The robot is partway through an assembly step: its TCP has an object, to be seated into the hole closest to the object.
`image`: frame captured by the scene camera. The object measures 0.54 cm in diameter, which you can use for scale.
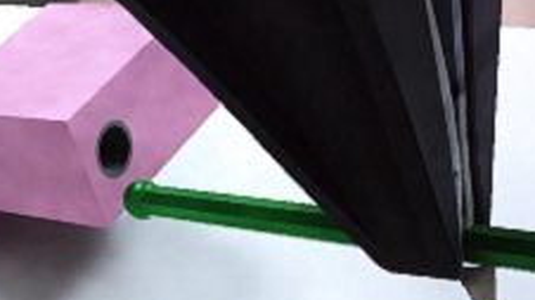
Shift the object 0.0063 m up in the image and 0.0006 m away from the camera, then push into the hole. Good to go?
Yes. It's already straight, so go ahead.
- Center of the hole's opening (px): (114, 149)
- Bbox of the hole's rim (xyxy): [99, 125, 129, 172]
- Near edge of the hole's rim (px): (99, 147)
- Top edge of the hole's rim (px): (117, 125)
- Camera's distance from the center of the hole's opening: 17.1 cm
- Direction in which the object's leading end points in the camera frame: [-0.70, 0.03, 0.72]
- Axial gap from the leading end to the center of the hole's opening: 0.0036 m
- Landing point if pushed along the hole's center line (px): (106, 194)
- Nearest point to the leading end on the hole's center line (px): (135, 151)
